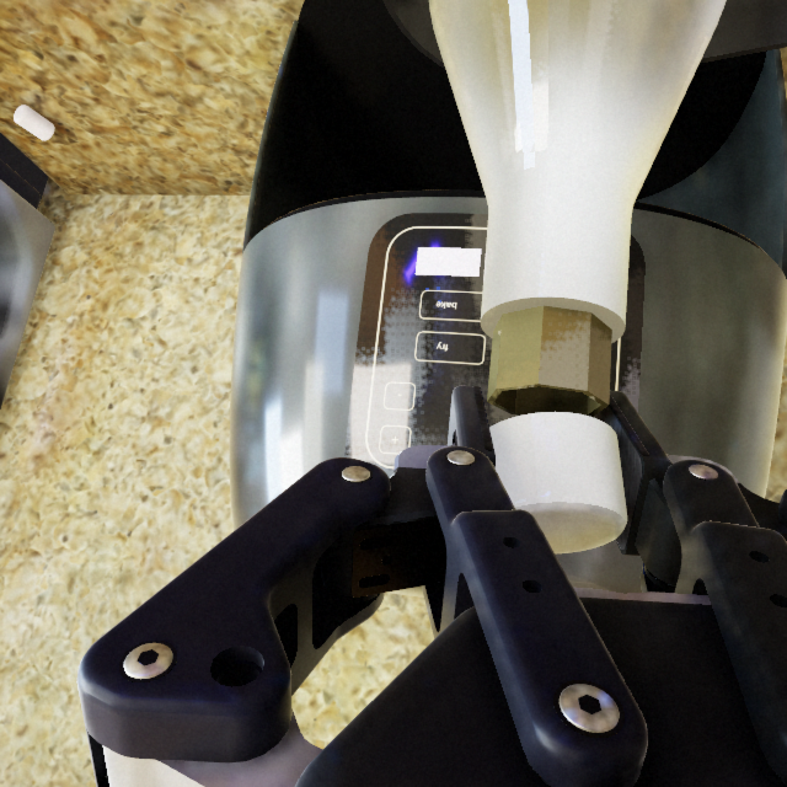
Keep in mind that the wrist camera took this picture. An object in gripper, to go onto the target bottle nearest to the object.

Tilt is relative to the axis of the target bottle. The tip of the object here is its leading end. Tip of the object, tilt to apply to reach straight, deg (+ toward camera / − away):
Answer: 13°
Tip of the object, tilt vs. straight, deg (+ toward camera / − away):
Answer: -13°
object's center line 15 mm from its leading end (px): (550, 510)
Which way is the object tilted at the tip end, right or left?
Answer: Left
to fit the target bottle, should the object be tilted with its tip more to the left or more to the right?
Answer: right
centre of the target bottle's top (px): (546, 403)
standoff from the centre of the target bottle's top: 7.1 mm
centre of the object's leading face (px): (544, 446)
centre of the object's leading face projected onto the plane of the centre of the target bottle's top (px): (546, 415)
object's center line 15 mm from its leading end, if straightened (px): (540, 514)
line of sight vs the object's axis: 63 degrees
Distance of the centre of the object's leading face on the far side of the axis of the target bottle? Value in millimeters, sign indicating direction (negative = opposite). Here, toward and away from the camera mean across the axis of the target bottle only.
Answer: 9.4
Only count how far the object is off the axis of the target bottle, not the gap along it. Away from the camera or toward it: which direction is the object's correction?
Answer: Toward the camera.
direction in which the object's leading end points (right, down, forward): [0.04, -0.85, 0.52]
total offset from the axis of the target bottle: 9.4 mm
